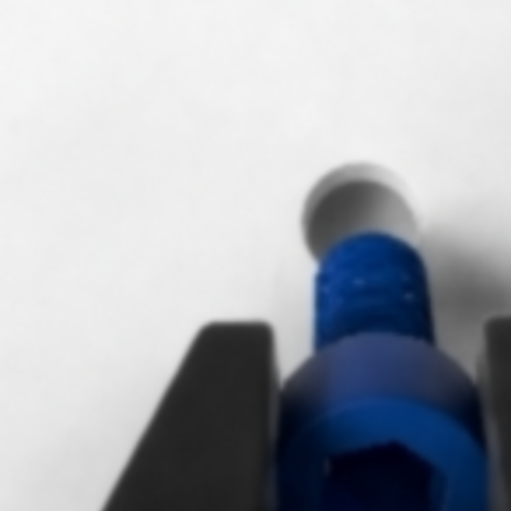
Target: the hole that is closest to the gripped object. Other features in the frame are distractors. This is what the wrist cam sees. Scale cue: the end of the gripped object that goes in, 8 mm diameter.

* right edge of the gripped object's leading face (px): [428, 280]
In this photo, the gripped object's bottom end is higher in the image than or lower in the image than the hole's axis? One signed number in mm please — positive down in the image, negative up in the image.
5
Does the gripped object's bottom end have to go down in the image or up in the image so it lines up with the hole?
up
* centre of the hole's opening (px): [362, 221]
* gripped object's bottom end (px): [370, 280]
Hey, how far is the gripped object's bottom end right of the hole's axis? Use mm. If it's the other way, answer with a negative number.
1
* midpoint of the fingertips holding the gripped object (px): [361, 370]
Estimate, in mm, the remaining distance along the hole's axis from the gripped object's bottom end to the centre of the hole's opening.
Hard to tell from nearly end-on: probably 0 to 9 mm. A look from the side would settle it.
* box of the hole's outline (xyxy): [303, 163, 421, 280]
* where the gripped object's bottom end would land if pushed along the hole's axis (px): [370, 286]
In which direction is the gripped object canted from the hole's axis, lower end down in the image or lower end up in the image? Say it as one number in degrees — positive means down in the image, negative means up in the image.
-29
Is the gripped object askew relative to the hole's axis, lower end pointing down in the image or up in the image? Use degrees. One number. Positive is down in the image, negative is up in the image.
-29
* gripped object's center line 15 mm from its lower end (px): [376, 382]
